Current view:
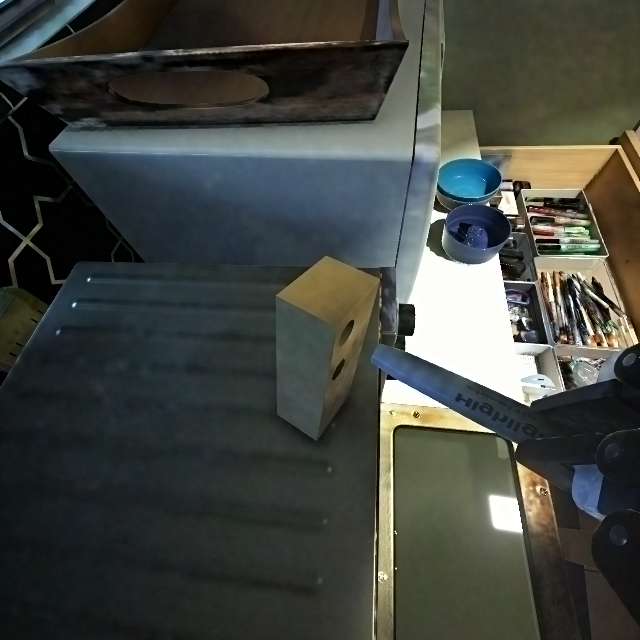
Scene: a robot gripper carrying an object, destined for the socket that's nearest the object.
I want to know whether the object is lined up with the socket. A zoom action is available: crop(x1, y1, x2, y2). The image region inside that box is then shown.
crop(280, 260, 440, 420)
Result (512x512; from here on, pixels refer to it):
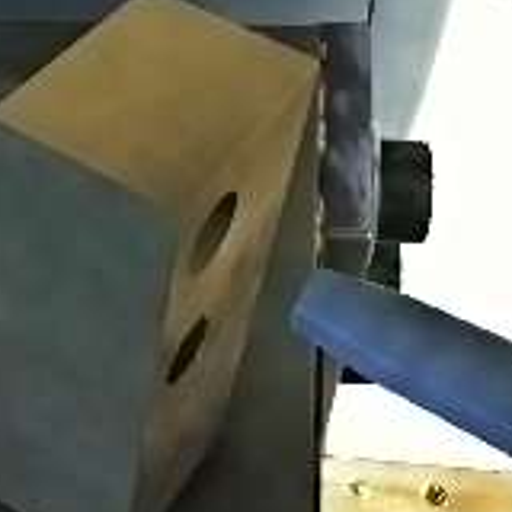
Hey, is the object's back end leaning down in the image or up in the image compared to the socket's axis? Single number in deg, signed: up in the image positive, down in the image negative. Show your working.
Leading end at (305, 296)
20 mm back along its center line: (445, 365)
If it were straight, that would be at (443, 369)
The difference has a component of 4.1 px up in the image
At about 7.74 px/mm, that's 4.1 / 7.74 = 0.5 mm
Its back end leans asin(0.5 / 20) = 1° that way, so its leading end points down in the image
Final answer: 1
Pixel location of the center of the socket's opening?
(212, 234)
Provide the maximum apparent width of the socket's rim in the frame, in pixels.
97 px
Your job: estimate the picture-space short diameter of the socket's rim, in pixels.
25 px
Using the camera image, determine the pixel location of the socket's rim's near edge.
(201, 228)
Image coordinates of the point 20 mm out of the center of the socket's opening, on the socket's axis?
(340, 301)
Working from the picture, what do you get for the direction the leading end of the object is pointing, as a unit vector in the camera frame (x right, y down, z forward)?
[-0.83, -0.41, 0.37]
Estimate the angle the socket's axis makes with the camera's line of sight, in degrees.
75°
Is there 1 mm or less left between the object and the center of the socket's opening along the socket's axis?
No
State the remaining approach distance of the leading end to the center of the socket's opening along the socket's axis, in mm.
15.5 mm
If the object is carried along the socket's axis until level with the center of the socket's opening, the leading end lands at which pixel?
(207, 245)
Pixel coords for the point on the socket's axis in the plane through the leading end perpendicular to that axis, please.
(311, 286)
